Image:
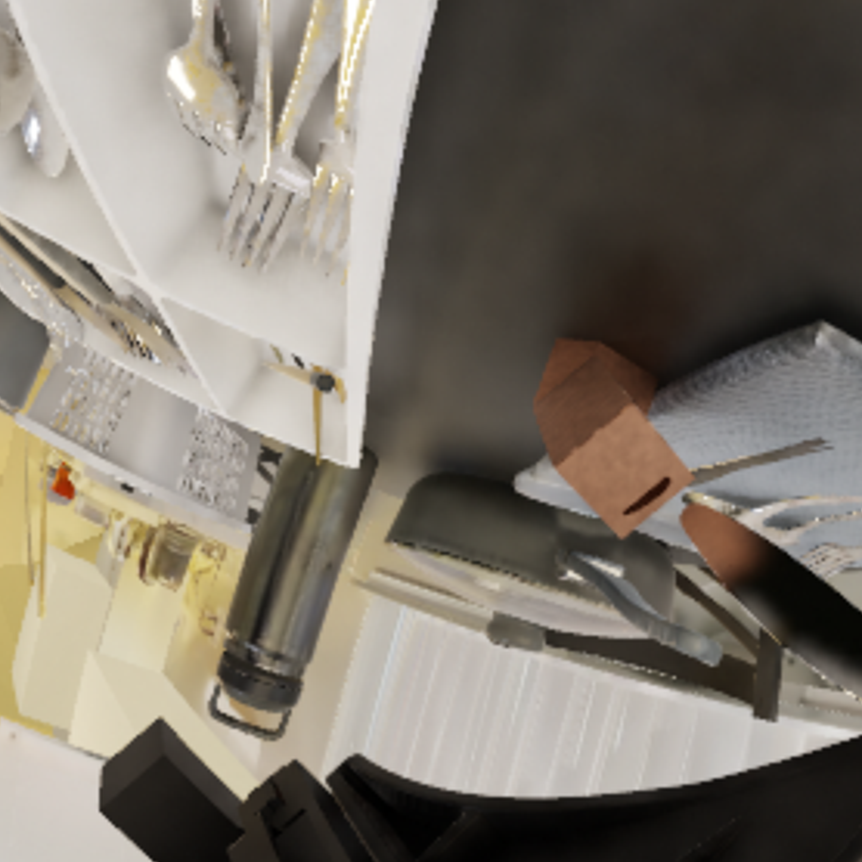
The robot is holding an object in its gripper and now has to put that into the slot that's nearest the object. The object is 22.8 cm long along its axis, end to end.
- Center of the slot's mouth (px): (648, 498)
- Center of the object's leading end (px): (685, 508)
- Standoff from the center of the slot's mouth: 8 mm
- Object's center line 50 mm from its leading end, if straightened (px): (746, 593)
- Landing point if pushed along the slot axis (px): (677, 497)
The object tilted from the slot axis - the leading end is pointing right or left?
Left
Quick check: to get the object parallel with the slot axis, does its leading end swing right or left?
Right
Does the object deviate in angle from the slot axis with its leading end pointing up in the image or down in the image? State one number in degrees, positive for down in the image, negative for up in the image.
3.9
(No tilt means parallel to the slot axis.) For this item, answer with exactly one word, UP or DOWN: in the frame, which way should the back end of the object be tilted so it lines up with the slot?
DOWN
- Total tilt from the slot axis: 7.2°
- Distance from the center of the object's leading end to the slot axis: 10 mm
